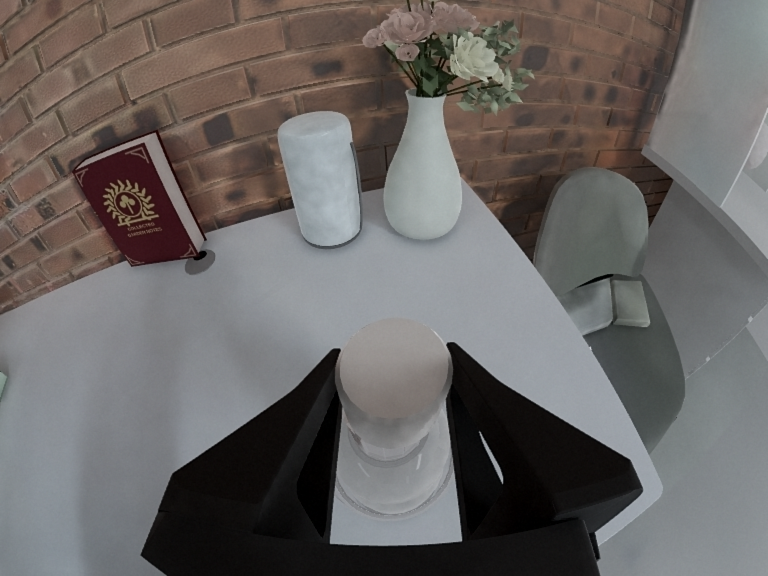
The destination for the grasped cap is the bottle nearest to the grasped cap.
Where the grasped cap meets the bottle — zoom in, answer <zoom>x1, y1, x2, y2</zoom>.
<zoom>310, 350, 470, 510</zoom>
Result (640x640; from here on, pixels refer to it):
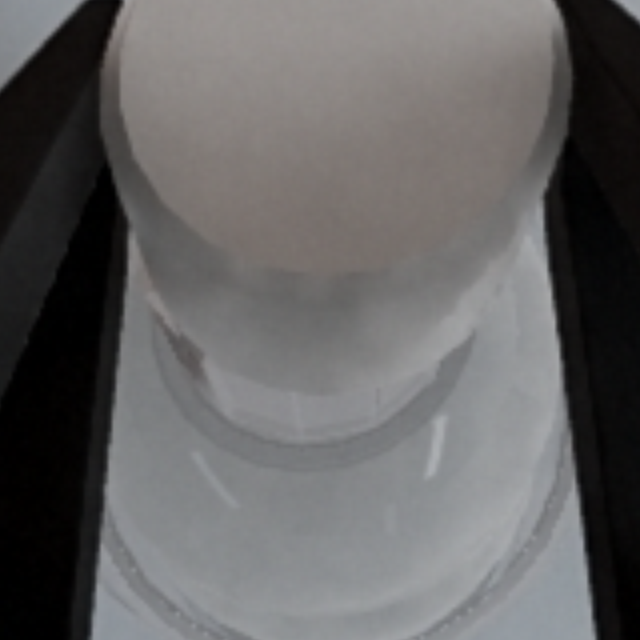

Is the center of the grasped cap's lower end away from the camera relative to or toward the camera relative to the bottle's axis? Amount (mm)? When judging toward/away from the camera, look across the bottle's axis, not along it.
Away, 1.7 mm

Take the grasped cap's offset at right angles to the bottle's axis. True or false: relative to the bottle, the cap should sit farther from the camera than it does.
False

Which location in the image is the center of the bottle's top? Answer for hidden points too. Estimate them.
(304, 226)

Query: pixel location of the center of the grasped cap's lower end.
(333, 199)

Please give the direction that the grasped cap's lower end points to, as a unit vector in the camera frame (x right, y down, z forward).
[0.02, 0.64, 0.77]

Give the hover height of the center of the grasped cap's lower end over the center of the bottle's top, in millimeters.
2.3 mm

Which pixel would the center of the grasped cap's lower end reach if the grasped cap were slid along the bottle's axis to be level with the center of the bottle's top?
(334, 208)
